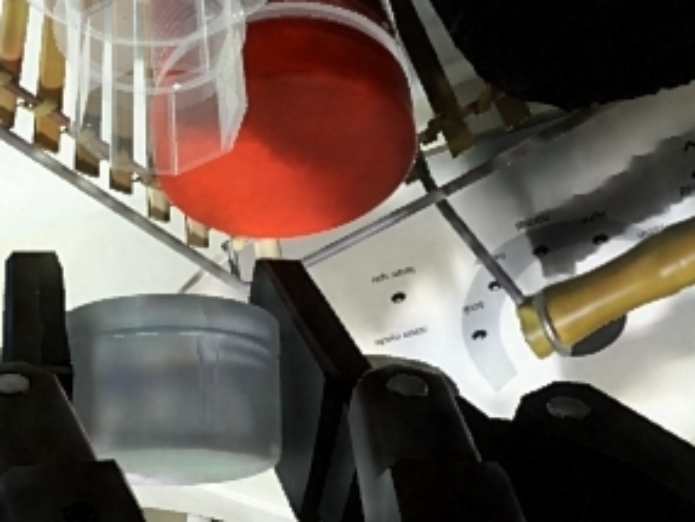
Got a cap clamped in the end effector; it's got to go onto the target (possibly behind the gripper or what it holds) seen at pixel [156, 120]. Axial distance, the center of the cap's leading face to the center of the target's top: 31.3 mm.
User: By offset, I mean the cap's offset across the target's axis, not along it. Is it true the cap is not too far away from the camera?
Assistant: No

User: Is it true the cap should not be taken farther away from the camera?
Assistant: Yes

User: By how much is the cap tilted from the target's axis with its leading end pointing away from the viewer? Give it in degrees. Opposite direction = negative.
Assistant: -14

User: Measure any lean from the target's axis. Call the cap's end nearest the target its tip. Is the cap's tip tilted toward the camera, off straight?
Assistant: Yes.

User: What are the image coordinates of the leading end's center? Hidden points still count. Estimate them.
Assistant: (164, 329)

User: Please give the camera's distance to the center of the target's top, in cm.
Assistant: 17.2 cm

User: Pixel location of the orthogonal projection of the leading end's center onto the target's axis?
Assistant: (161, 301)

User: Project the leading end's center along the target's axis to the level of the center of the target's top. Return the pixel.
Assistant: (160, 151)
